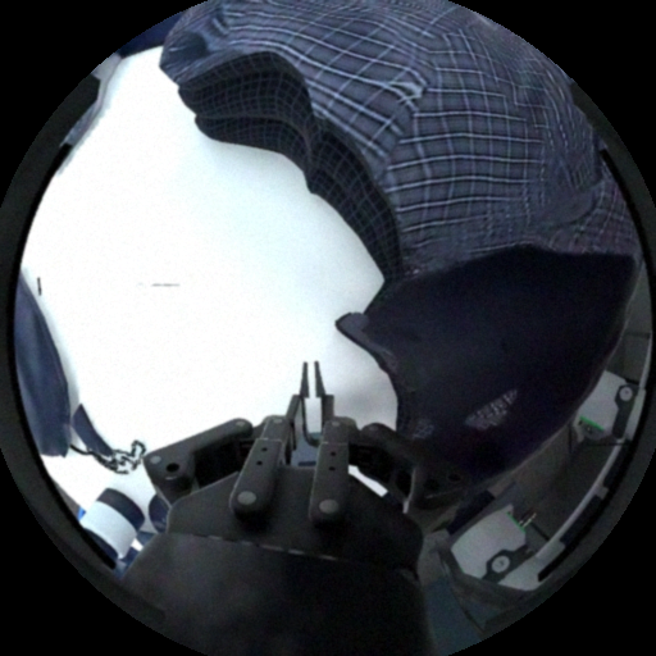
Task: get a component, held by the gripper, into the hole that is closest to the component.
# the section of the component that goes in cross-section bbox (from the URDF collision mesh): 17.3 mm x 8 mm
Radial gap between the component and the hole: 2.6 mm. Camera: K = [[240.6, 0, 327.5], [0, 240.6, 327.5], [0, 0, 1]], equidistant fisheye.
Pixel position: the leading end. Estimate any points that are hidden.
[315, 444]

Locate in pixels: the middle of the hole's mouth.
[311, 465]

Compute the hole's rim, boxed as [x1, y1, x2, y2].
[297, 460, 325, 471]

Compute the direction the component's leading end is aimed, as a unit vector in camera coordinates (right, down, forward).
[0.01, 0.92, 0.39]

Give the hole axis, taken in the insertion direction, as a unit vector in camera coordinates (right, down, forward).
[0.02, 0.99, 0.14]

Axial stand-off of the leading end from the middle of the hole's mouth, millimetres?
25.3 mm

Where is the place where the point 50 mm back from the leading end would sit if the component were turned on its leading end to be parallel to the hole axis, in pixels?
[313, 387]

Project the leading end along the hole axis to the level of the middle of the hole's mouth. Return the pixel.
[316, 468]

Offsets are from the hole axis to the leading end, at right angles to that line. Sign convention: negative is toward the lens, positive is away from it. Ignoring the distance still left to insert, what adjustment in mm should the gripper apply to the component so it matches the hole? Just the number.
3.3

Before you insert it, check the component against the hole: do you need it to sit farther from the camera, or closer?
Farther

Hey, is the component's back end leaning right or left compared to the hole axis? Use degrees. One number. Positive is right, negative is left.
-1

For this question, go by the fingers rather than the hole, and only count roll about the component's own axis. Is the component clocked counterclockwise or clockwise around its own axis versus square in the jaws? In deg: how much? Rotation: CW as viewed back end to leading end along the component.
clockwise, 1°

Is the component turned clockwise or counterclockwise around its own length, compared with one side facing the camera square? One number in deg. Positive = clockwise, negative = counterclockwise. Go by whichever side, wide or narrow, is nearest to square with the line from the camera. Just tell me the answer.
8

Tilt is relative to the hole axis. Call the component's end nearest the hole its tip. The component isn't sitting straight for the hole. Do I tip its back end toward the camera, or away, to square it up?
Away

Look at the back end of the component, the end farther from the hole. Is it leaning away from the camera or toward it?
Toward it

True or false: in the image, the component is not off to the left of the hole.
True

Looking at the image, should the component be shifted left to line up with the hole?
Yes
